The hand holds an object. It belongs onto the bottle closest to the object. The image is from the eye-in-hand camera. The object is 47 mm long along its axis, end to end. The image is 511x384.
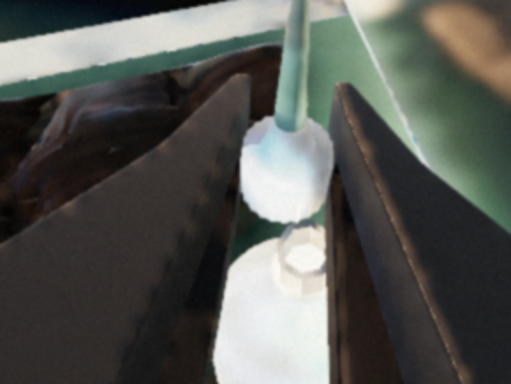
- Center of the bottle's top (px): [306, 248]
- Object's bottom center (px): [285, 181]
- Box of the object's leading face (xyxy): [239, 143, 330, 224]
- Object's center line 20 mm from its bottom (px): [290, 112]
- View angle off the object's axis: 31 degrees
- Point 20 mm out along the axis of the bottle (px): [306, 196]
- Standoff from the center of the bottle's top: 21 mm
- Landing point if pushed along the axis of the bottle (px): [286, 236]
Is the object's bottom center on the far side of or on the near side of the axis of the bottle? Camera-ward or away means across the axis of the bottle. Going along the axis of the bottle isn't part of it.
Far side
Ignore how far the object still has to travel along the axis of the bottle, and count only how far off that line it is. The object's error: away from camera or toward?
Away from the camera.
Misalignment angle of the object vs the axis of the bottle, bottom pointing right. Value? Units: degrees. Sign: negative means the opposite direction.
-4
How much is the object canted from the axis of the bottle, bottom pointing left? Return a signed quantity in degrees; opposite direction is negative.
4
